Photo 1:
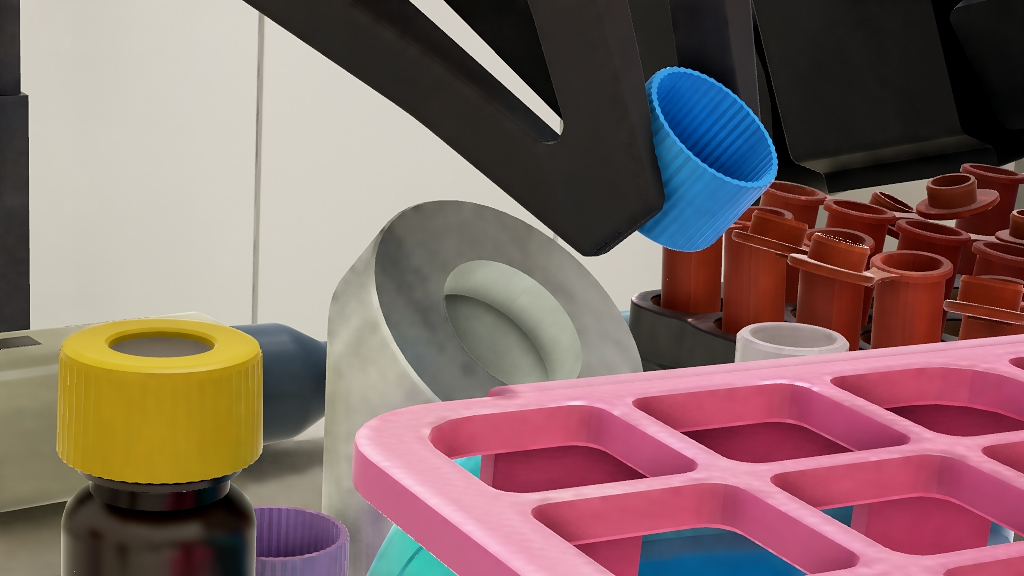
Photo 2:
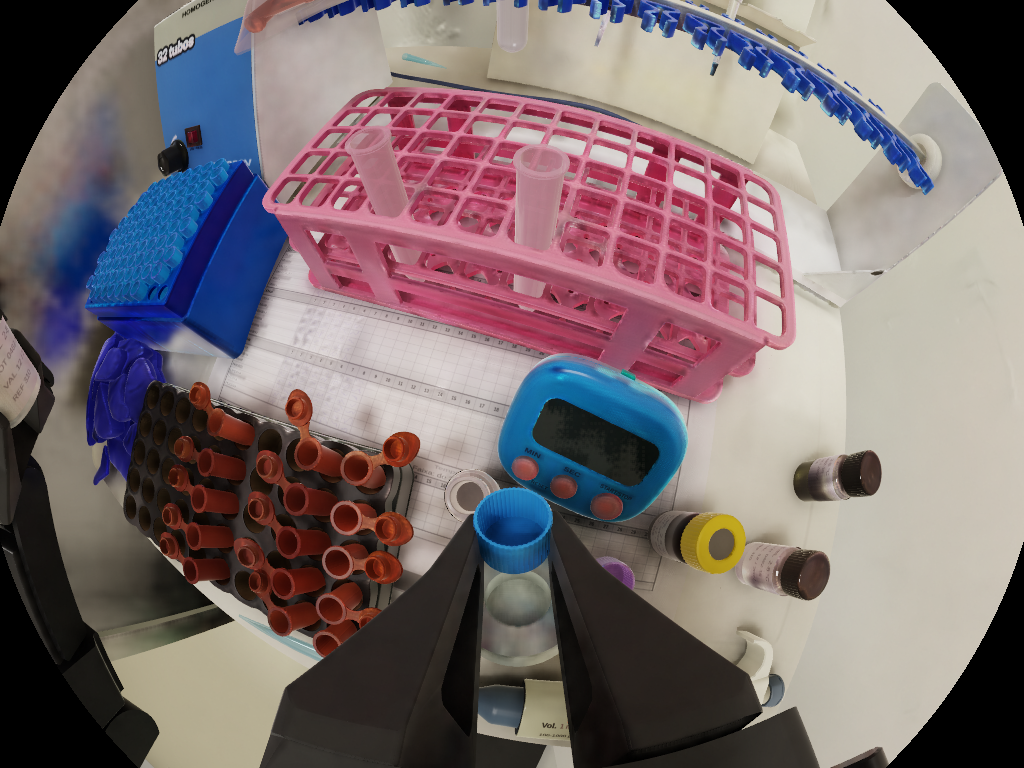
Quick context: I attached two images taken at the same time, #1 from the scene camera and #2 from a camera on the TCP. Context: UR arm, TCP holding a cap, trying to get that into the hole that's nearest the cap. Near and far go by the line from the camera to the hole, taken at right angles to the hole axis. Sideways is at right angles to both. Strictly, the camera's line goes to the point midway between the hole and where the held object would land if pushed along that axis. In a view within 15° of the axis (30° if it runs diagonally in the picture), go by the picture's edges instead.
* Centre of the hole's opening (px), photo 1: (513, 325)
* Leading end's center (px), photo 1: (652, 193)
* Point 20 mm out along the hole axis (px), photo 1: (590, 242)
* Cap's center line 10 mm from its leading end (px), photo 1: (696, 146)
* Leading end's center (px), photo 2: (514, 544)
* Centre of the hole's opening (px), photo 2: (517, 596)
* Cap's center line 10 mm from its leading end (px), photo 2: (513, 525)
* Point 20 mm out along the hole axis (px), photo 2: (516, 571)
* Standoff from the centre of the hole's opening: 33.2 mm
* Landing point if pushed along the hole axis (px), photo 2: (516, 592)
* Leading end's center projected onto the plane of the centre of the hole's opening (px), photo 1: (520, 335)
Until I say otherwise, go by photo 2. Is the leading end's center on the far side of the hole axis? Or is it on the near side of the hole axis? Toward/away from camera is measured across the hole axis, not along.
Far side
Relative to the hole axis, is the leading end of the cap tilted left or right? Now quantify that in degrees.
0.9° right
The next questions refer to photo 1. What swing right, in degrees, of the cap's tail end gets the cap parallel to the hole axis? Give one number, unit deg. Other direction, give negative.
0.0
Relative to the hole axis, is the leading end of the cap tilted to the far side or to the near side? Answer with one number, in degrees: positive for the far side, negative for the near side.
-1.0
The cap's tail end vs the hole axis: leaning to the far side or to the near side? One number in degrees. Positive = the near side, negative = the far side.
-1.0
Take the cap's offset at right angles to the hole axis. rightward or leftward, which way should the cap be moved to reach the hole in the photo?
leftward
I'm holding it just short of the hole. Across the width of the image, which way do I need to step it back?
To the left.
